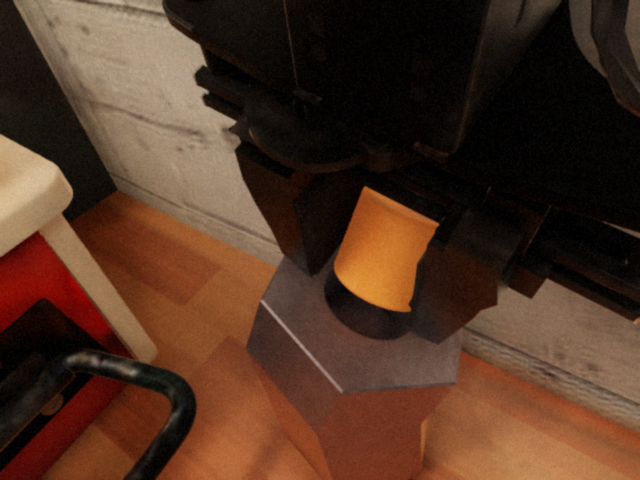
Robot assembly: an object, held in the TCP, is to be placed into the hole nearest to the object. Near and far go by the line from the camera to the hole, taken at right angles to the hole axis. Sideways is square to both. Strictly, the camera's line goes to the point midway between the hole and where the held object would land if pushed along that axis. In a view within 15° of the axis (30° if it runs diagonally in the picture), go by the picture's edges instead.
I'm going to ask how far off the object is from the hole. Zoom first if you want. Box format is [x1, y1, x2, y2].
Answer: [270, 180, 480, 390]
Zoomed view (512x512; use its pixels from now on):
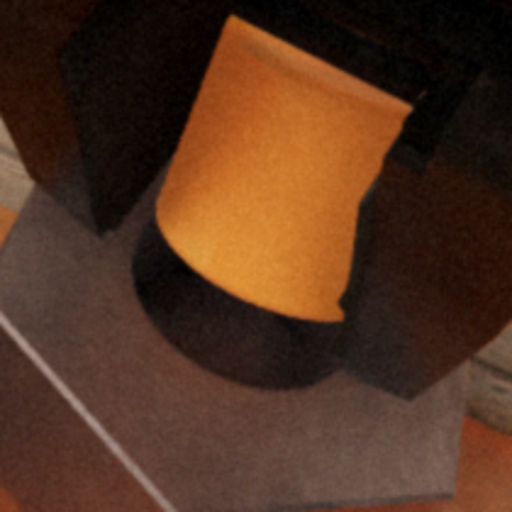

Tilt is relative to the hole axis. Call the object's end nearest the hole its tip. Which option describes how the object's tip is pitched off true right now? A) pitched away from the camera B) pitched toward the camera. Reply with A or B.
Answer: B

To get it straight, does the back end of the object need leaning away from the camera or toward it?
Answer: Toward the camera

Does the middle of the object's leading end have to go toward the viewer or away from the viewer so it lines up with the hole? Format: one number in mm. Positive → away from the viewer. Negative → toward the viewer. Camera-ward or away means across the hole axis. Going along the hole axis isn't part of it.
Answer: -0.4
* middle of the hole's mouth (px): [246, 288]
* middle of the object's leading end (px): [265, 253]
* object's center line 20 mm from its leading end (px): [332, 99]
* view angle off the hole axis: 44°
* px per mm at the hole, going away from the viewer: 6.2
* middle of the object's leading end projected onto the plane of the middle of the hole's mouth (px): [248, 286]
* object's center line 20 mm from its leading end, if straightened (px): [332, 131]
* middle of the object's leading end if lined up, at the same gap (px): [264, 255]
